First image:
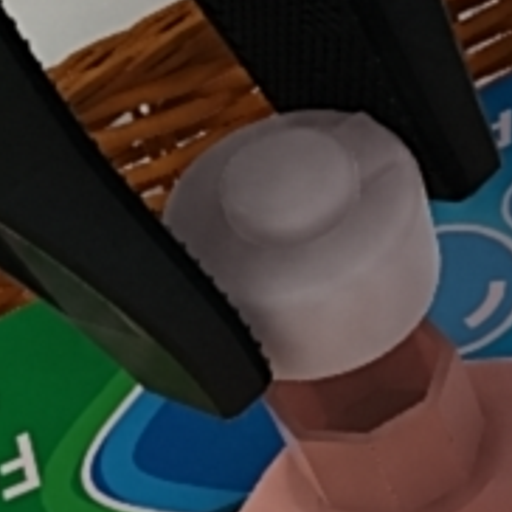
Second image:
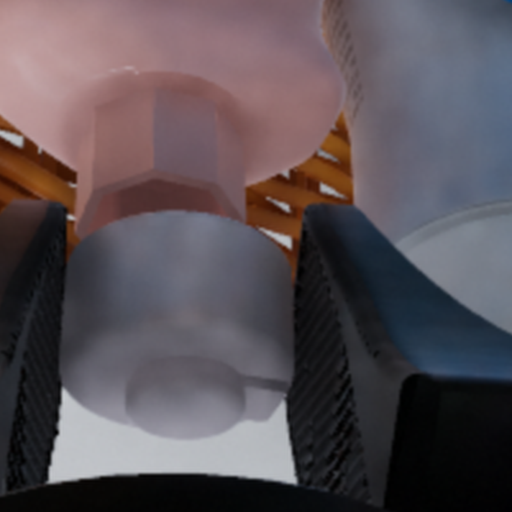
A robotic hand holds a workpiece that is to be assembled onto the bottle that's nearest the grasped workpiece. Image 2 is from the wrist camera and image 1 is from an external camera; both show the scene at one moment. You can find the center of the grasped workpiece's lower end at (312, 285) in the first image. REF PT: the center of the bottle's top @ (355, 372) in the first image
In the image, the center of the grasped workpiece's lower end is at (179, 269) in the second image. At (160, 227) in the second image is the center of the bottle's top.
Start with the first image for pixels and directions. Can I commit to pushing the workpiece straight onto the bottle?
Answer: Not yet. Swing the workpiece's tail end 3° to the left and 8° away from the viewer, pivoting on its leading end. Shift the workpiece 4.9 mm toward the viewer. Then guide it straight on.
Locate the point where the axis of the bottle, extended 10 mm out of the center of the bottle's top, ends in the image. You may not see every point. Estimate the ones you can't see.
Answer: (328, 314)
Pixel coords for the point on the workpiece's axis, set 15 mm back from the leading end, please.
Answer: (282, 199)
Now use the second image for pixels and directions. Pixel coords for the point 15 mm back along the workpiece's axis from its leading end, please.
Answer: (176, 387)
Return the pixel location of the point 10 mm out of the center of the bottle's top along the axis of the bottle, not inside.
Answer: (159, 292)
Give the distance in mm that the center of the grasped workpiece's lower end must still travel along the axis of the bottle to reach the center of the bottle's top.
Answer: 10.1 mm
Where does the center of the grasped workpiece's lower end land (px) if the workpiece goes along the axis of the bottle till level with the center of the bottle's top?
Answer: (179, 203)
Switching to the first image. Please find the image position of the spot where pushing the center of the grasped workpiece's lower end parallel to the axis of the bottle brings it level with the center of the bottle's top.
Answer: (339, 343)
